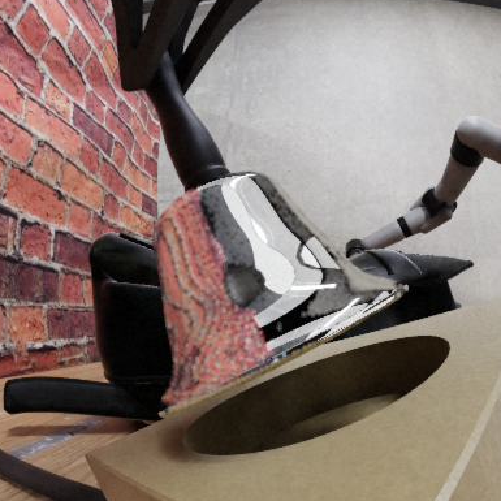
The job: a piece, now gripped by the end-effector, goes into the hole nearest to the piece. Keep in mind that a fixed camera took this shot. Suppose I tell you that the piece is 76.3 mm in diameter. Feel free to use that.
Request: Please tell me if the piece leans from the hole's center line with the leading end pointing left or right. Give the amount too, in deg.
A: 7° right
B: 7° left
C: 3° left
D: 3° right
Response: A
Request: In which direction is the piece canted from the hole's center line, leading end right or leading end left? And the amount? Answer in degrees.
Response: 7° right
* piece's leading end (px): (286, 356)
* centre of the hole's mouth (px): (313, 386)
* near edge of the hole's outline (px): (335, 430)
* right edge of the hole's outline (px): (435, 336)
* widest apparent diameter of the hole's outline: 282 px
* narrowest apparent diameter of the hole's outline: 72 px
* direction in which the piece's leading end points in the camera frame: [0.47, 0.88, -0.11]
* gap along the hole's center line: 11 mm
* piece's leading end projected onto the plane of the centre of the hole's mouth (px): (300, 391)
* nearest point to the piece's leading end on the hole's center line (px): (300, 351)
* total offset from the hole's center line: 4 mm
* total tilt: 9°
